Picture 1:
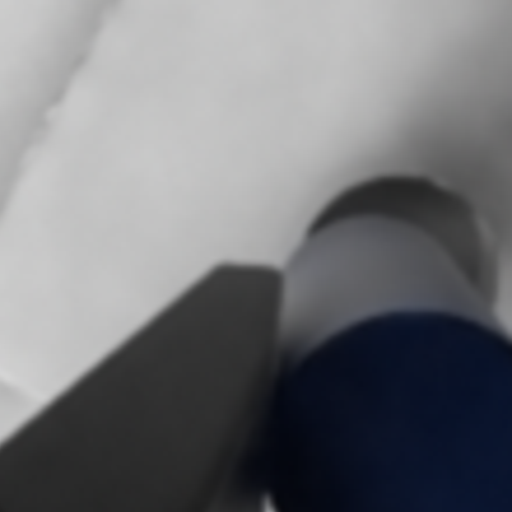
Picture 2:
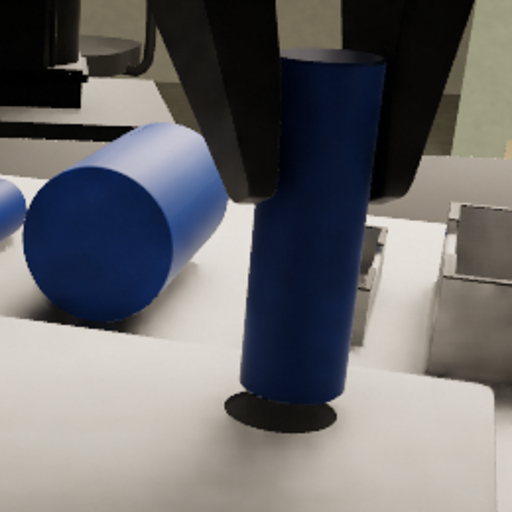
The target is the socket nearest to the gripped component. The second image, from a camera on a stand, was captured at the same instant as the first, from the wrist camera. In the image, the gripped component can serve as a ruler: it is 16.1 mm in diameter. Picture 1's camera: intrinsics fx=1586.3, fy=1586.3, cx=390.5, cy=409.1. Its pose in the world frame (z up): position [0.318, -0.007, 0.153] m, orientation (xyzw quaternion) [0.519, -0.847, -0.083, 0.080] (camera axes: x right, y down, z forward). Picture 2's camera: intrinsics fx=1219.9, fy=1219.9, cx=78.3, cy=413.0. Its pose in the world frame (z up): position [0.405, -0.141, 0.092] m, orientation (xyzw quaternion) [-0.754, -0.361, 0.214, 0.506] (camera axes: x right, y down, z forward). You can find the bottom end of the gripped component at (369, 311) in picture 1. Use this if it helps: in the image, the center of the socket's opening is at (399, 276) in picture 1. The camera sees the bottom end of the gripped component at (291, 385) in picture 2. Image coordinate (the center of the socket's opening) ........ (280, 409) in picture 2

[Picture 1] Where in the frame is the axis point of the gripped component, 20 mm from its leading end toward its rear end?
(383, 357)

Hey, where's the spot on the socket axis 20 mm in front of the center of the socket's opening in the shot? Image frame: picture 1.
(414, 316)

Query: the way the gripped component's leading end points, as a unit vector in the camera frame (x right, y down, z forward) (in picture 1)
[-0.06, -0.22, 0.97]

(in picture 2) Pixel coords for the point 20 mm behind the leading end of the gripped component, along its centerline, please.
(304, 260)

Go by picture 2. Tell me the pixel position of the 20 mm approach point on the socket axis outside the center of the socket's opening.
(294, 283)

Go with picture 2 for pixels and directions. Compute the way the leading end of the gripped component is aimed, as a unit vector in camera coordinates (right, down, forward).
[-0.03, 0.92, 0.40]

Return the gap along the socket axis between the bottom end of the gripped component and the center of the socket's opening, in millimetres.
3

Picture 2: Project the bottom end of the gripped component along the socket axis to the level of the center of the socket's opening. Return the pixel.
(289, 402)

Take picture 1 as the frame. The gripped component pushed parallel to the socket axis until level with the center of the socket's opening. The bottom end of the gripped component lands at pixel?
(368, 306)

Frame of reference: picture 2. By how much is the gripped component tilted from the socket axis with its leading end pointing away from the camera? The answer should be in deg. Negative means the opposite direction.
0.5

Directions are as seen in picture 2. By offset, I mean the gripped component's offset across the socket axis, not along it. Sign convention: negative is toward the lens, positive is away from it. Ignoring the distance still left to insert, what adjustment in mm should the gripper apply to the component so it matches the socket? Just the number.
-3
